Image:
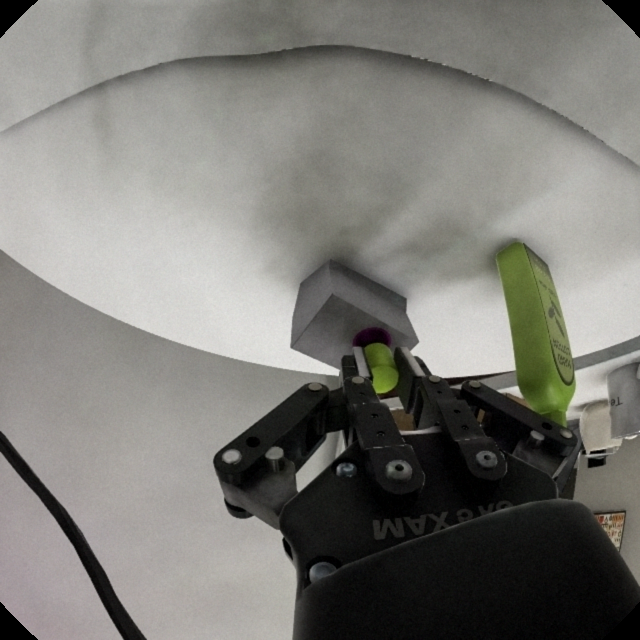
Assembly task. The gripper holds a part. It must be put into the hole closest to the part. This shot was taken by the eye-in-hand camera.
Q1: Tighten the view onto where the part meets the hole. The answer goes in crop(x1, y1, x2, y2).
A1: crop(320, 310, 420, 410)
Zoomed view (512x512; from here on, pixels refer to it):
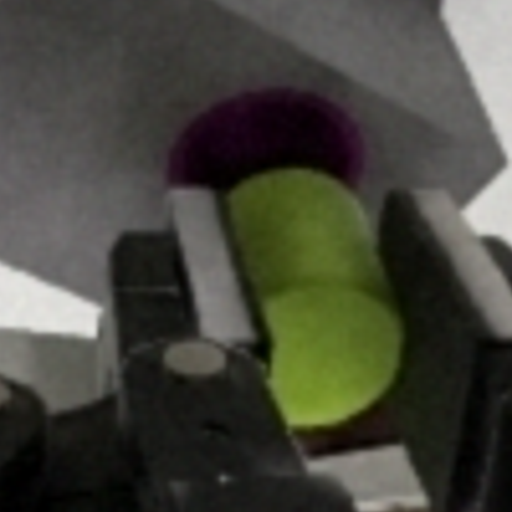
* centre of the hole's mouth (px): (266, 168)
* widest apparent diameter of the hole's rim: 173 px
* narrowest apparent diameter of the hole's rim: 130 px
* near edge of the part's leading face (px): (266, 170)
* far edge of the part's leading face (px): (301, 304)
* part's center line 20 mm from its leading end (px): (314, 338)
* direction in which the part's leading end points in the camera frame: [0.00, -0.42, 0.91]
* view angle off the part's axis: 34°
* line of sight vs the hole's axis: 42°
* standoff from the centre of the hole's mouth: 1.08 cm
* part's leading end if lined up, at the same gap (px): (281, 228)
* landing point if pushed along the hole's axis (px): (269, 180)

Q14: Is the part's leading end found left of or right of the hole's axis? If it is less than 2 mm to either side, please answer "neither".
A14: neither

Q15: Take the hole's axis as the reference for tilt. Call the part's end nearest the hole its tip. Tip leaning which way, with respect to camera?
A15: Away from the camera.

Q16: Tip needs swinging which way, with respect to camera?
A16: Toward the camera.

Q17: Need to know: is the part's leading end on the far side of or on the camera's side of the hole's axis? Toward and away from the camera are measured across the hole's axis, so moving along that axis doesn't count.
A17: far side

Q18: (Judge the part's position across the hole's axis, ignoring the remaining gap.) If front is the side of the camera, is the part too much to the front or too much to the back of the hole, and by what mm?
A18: Too much to the back, 1.9 mm.
